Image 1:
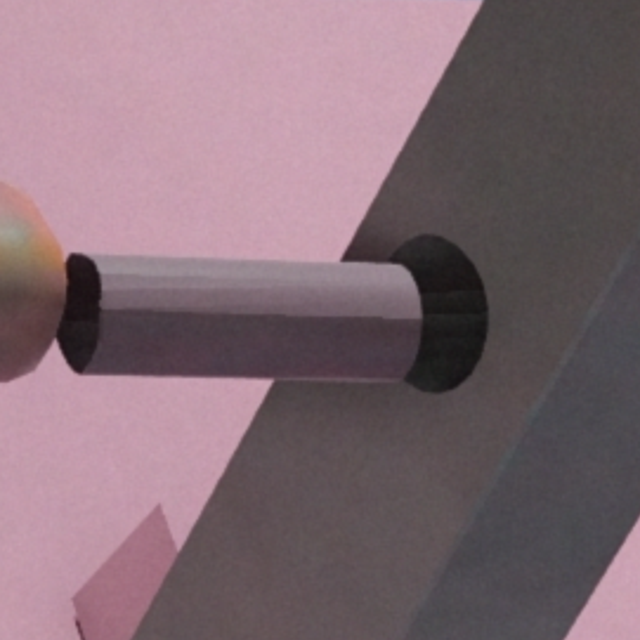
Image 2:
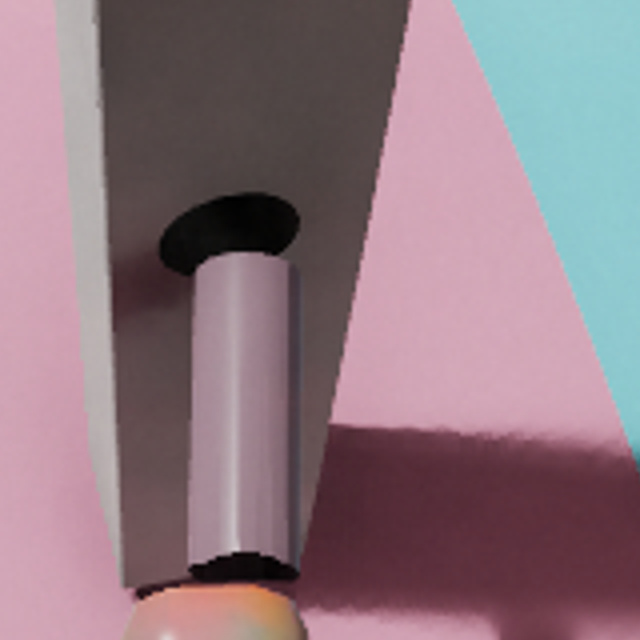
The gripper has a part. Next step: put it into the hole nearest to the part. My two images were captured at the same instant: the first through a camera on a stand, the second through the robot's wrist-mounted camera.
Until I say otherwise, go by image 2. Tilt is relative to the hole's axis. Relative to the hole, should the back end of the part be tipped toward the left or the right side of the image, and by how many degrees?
Toward the right side, 13 degrees

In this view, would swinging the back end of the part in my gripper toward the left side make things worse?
Yes

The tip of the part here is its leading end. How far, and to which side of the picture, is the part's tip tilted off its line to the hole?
13° to the right

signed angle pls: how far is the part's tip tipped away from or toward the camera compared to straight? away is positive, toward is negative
-5°
